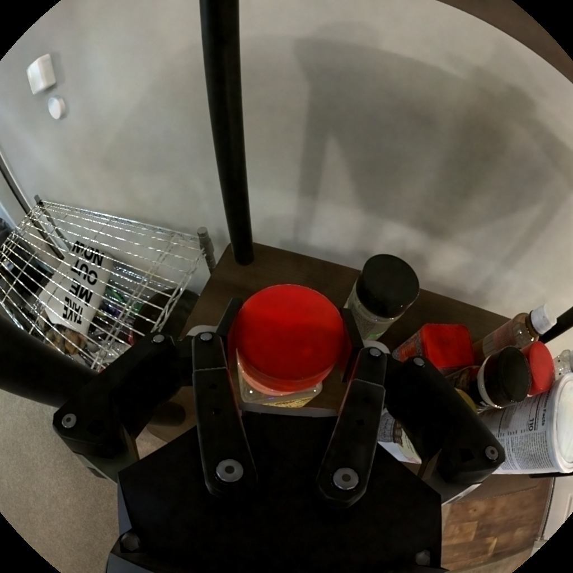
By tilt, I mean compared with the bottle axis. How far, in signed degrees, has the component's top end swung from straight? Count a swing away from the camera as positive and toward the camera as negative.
+8°

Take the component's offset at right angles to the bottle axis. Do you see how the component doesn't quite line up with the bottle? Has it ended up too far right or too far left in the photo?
It's ended up too far right.

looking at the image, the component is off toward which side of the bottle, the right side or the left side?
the right side

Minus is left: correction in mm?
-5.3 mm
